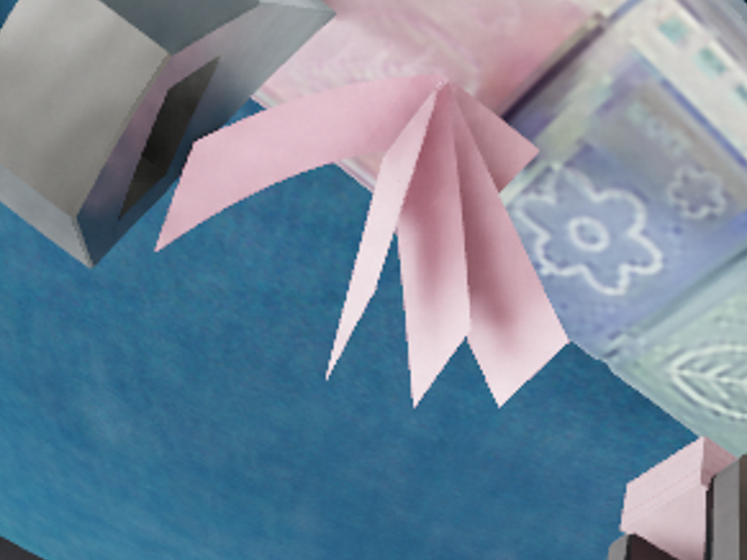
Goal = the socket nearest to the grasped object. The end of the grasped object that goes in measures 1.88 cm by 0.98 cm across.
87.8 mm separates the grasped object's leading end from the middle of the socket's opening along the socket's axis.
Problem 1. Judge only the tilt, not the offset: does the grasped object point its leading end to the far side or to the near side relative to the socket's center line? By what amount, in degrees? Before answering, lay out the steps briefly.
Leading end at [660, 483]
10 mm back along its center line: [707, 512]
If it were straight, that would be at [704, 512]
The difference has a component of 1.7 px to the near side
At about 3.54 px/mm, that's 1.7 / 3.54 = 0.5 mm
Its tail end leans asin(0.5 / 10) = 3° that way, so its leading end points to the far side
Final answer: 3 deg to the far side
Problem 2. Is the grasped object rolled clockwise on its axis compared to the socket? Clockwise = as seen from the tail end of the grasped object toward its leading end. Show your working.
Across its leading end, its midline runs from [657, 508] to [663, 461]
Matched to the socket, that would run from [659, 506] to [661, 462]
So it's rolled about 6° counterclockwise
Final answer: No
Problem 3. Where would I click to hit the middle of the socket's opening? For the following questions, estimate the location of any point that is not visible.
[167, 136]
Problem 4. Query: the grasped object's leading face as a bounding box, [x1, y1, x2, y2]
[620, 435, 704, 529]
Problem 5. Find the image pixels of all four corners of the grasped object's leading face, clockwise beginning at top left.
[627, 484], [704, 435], [699, 483], [620, 529]
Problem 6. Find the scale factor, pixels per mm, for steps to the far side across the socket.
1.9
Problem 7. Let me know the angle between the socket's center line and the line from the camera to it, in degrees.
74
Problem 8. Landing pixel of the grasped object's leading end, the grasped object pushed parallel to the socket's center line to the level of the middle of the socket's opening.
[161, 139]
